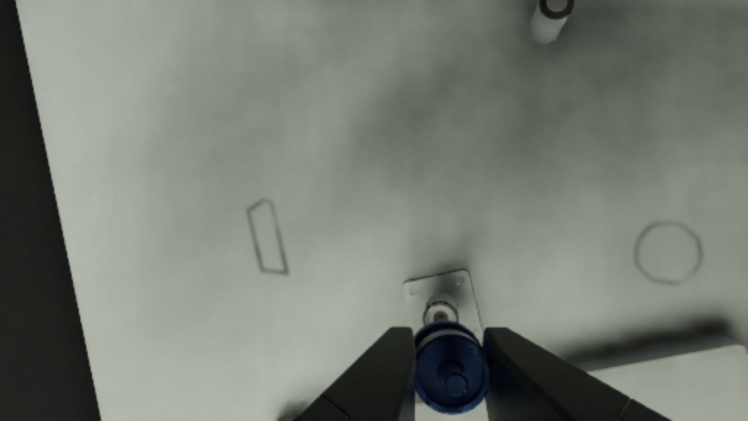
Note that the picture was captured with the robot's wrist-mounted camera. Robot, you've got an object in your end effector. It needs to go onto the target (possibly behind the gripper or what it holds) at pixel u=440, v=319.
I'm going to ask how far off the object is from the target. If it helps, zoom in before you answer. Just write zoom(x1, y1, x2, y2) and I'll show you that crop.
zoom(370, 251, 540, 421)
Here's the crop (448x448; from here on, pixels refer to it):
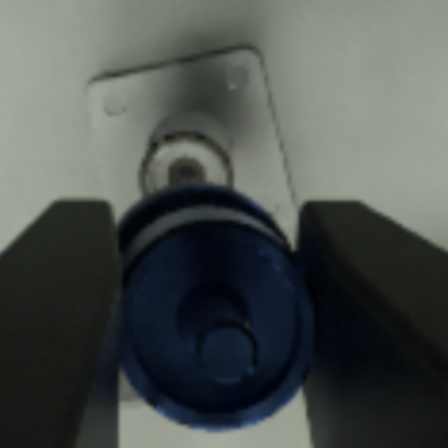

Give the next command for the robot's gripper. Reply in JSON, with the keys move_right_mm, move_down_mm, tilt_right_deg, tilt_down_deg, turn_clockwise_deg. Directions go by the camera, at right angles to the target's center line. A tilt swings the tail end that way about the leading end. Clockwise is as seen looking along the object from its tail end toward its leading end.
{"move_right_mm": -1.3, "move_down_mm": -3.5, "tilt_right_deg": -6, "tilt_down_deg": 3, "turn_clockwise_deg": 0}

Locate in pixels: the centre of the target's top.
(185, 180)

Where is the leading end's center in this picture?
(196, 280)

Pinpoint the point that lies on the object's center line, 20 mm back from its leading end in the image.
(224, 343)

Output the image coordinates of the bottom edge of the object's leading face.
(196, 381)

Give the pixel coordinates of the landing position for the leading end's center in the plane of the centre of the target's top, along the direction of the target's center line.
(200, 220)
